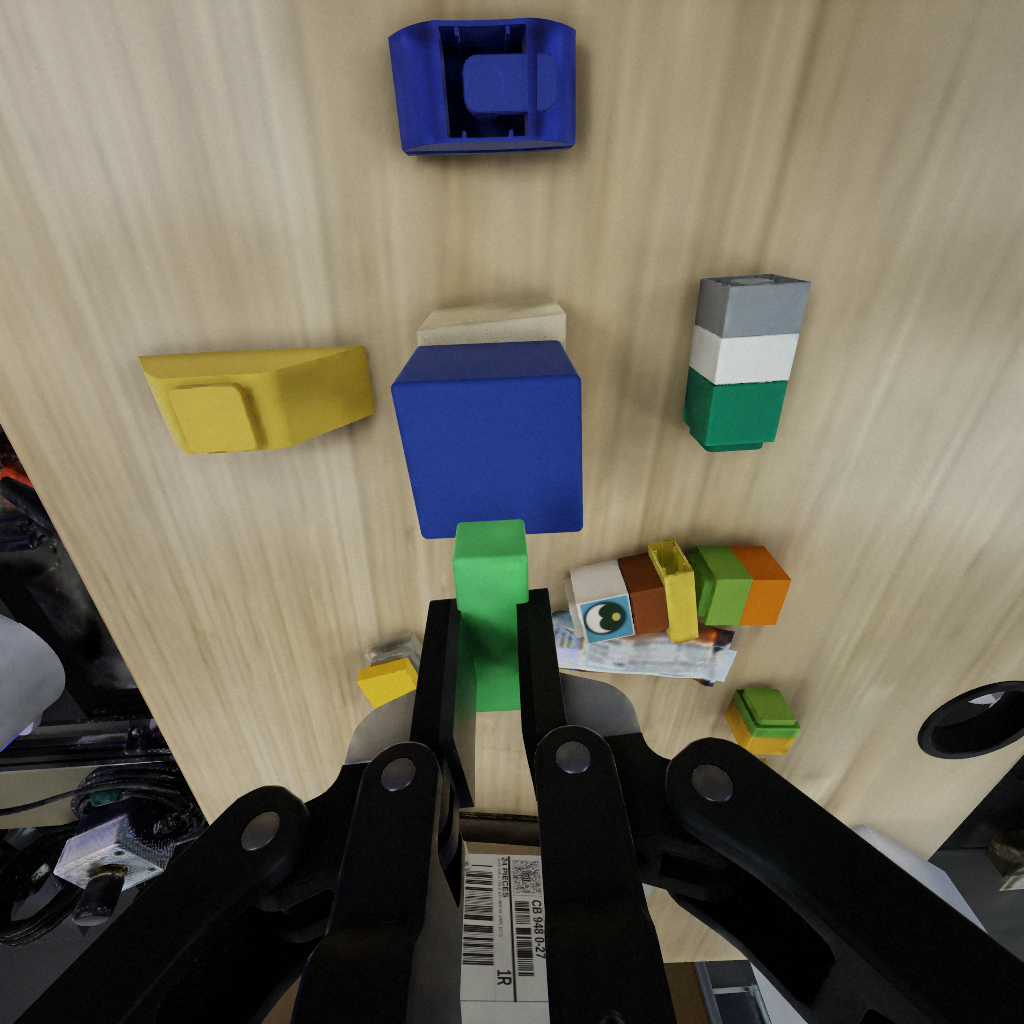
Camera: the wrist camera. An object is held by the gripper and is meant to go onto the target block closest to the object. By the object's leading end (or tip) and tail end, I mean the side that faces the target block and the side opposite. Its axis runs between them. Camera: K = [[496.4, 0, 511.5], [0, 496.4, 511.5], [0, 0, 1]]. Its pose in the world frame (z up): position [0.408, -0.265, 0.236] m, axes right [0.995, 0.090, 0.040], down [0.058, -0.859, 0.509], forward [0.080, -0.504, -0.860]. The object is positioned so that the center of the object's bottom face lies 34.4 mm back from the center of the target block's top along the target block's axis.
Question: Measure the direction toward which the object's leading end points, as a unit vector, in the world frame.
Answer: [0.00, 0.00, -1.00]
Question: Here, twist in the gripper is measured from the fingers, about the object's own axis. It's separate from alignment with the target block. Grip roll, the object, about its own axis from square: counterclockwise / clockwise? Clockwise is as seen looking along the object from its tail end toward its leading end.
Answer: Clockwise
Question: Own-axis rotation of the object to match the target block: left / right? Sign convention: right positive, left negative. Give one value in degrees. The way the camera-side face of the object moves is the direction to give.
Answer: -3
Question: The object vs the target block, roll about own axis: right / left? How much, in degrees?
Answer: 3° right
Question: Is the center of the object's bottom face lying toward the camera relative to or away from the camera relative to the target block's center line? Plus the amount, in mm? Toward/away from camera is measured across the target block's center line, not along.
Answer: 22 mm away
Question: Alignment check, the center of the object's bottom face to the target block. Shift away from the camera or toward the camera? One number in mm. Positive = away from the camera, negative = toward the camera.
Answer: -22
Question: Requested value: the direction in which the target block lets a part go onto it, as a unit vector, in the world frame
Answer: [0.00, 0.00, -1.00]
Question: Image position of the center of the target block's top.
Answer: (495, 466)
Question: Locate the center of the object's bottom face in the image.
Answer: (495, 600)
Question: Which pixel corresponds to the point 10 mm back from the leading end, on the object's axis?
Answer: (495, 628)
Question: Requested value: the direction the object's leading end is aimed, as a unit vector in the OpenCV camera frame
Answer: [-0.04, -0.51, 0.86]
